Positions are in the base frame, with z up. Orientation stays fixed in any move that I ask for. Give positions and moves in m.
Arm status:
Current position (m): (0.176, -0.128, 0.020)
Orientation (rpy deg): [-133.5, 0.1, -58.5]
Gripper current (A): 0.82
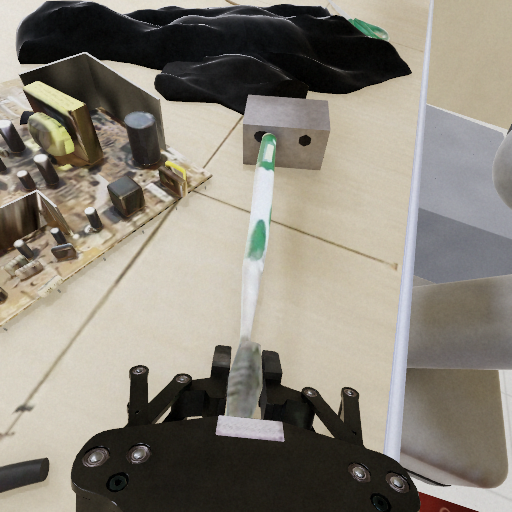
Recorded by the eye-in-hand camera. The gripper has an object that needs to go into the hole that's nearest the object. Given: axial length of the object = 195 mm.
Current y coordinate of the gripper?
-0.128 m
